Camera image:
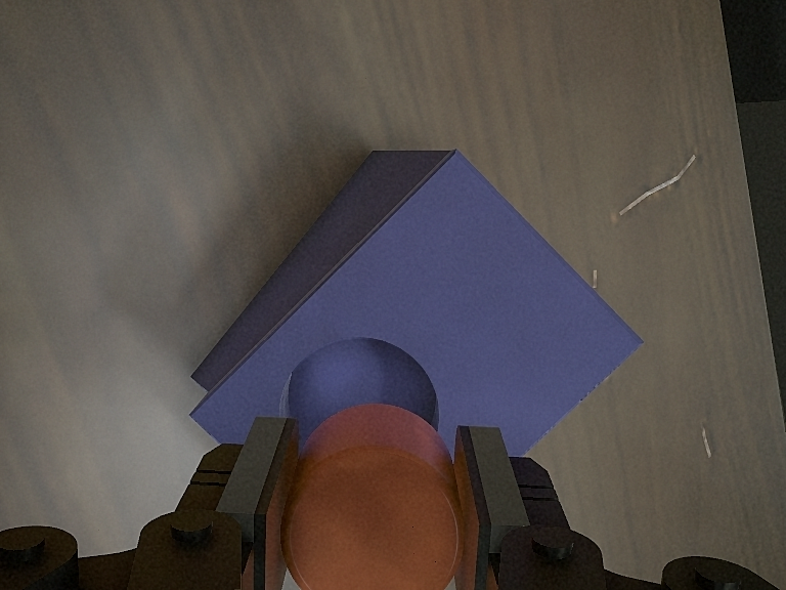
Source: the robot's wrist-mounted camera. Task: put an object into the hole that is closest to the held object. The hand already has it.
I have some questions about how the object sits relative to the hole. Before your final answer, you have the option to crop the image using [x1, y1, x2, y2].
[260, 270, 580, 590]
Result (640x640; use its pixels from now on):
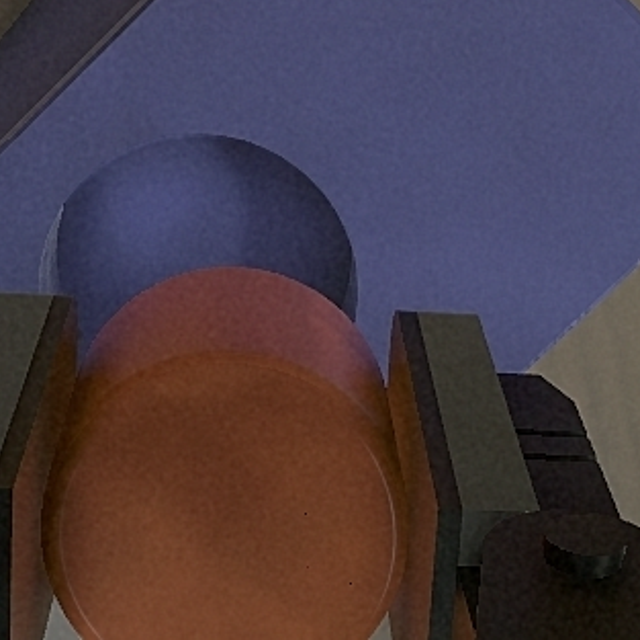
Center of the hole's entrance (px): [198, 291]
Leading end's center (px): [230, 421]
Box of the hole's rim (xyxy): [38, 133, 358, 445]
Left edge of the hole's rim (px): [38, 273]
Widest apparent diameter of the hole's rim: 320 px
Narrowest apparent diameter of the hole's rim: 310 px
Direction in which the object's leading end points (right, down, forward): [0.00, -0.15, 0.99]
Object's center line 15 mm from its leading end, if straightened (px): [225, 485]
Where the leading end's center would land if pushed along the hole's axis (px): [237, 320]
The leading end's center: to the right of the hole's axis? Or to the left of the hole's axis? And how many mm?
4.4 mm right
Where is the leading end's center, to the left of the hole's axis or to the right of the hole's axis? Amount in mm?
4.4 mm right
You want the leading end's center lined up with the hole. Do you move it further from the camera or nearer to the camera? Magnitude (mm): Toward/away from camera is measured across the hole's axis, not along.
2.5 mm nearer
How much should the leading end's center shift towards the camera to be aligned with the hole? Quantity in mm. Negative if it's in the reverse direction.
2.5
